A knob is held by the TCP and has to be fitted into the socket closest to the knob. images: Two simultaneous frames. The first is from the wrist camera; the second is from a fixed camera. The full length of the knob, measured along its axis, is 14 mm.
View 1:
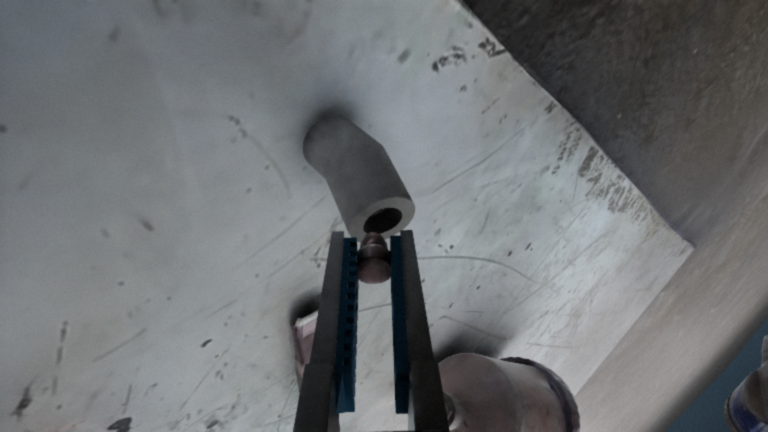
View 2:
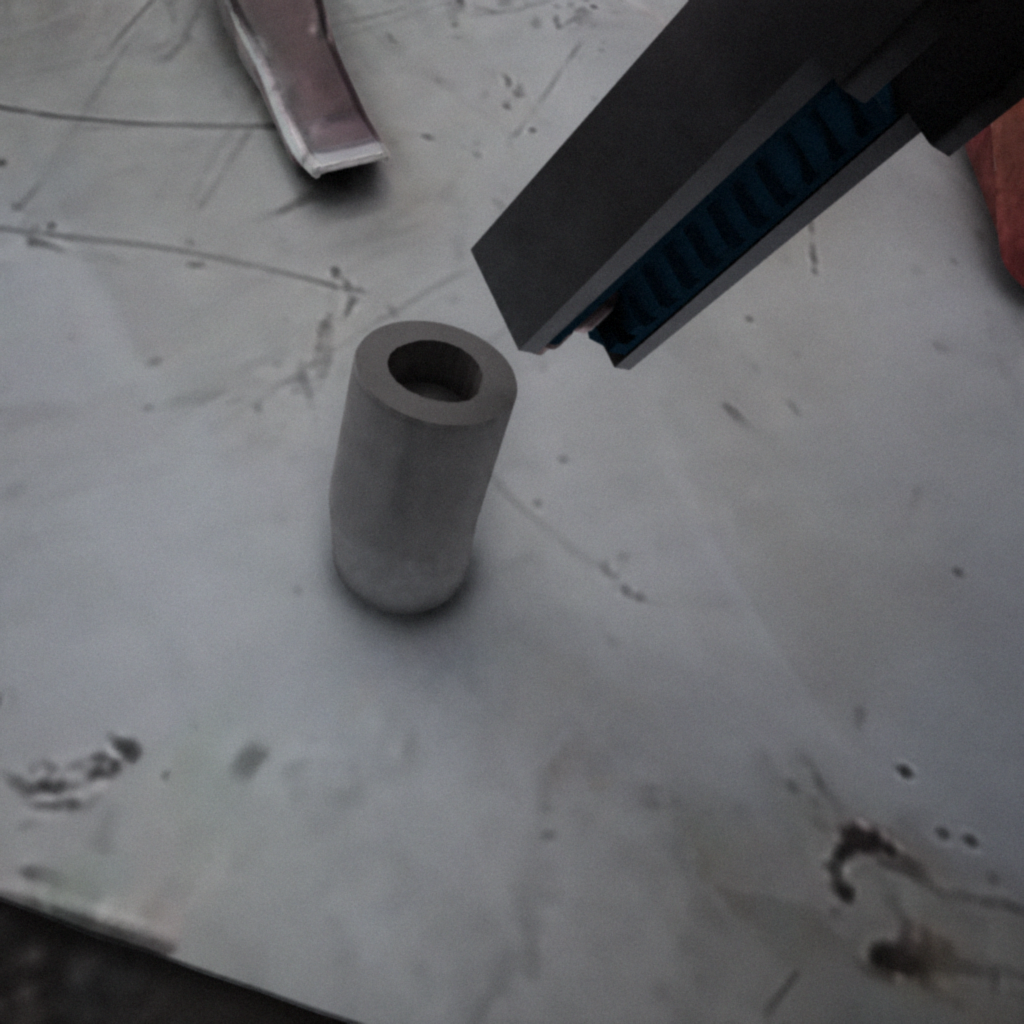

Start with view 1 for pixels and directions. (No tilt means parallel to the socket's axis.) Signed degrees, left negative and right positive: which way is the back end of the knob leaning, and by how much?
-16°
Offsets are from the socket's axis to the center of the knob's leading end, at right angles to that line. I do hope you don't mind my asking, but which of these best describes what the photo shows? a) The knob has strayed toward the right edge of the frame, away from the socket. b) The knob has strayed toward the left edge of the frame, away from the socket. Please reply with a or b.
b
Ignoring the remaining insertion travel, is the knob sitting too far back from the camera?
No.
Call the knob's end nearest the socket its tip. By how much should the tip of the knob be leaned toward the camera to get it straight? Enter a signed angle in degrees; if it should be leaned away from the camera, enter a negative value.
21°
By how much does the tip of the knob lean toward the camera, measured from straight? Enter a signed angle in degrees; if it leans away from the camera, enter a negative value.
-21°
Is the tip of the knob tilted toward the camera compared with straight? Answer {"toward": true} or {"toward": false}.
{"toward": false}
